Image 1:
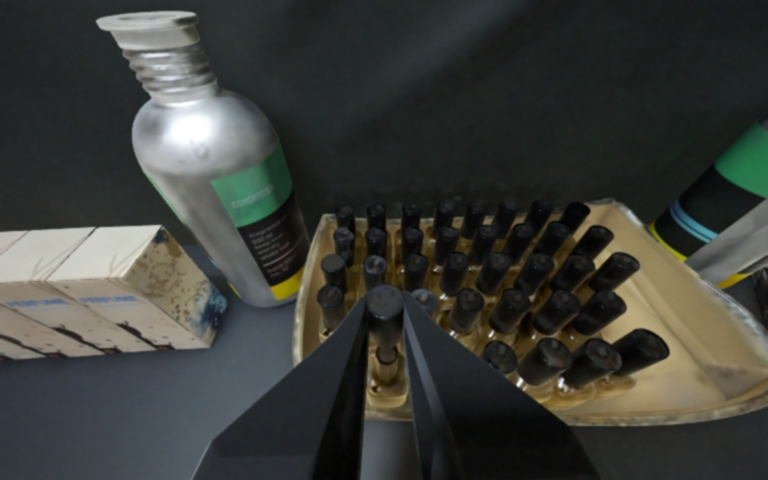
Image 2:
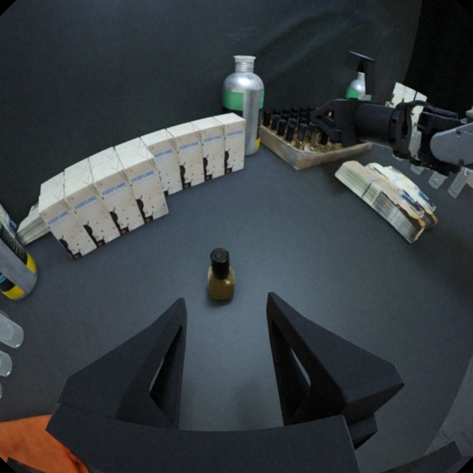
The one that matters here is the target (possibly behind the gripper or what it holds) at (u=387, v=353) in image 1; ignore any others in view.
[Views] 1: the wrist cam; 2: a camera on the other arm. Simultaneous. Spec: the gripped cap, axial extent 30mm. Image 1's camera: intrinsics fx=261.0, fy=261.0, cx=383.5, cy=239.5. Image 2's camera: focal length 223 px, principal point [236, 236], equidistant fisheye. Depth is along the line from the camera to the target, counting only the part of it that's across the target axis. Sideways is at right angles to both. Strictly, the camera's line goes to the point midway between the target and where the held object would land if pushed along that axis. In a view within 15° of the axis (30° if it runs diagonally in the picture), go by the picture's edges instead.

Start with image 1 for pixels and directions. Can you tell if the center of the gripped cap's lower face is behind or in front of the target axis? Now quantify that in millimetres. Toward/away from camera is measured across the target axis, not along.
behind, 4.3 mm
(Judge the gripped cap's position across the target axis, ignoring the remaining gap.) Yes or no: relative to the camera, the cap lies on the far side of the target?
Yes
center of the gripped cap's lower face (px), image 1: [386, 331]
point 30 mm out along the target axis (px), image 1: [387, 326]
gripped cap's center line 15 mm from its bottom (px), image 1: [385, 317]
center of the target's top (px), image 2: [316, 132]
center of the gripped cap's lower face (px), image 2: [316, 123]
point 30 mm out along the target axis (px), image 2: [319, 117]
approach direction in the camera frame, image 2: [-0.02, 0.63, 0.78]
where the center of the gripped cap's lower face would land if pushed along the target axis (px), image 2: [314, 131]
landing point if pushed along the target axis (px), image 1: [386, 344]
